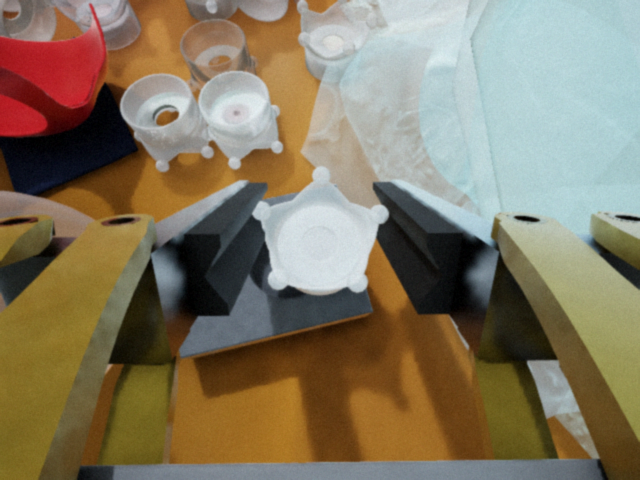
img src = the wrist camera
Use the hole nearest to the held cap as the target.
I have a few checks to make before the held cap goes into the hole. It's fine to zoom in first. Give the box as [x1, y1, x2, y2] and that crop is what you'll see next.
[170, 110, 440, 380]
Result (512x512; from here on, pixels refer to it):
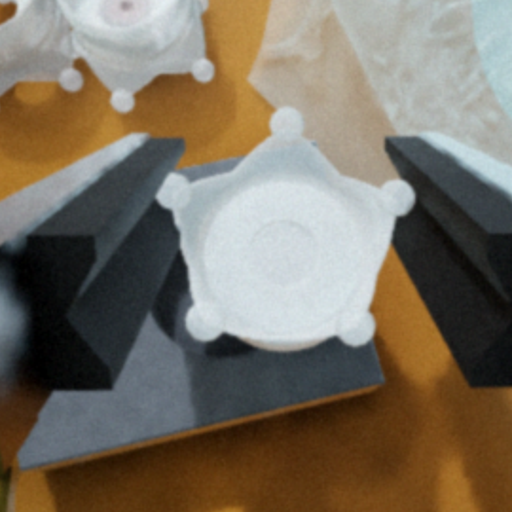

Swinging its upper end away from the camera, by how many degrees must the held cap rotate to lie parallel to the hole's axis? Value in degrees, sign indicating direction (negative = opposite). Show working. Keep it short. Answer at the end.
If it were straight, the held cap would be seen about 16° from end-on
It's seen about 18° from end-on
Its upper end leans 18 - 16 = 2° farther from the camera, so its bottom points closer to the camera
=> -2

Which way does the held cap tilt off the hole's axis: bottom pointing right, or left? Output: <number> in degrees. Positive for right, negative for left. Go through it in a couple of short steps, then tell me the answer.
Bottom at [283, 272]
30 mm back along its center line: [283, 225]
If it were straight, that would be at [283, 229]
The difference has a component of 1.1 px right
At about 5.09 px/mm, that's 1.1 / 5.09 = 0.2 mm
Its upper end leans asin(0.2 / 30) = 0° that way
=> 0

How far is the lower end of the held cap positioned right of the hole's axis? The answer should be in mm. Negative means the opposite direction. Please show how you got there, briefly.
Bottom at [283, 272], hole at [222, 278]
Gap along the axis ≈ 5.7 mm
Pushed straight in, it lands at [283, 278]
Its miss has a component of 59.8 px right
Scale that way ≈ 3.95 px/mm
Offset = 59.8 / 3.95 = 15.1 mm
=> 15.1

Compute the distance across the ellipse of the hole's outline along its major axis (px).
157

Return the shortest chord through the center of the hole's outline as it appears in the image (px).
148

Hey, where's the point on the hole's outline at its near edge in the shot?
[235, 355]

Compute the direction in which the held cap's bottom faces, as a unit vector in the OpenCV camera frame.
[0.00, 0.35, 0.94]
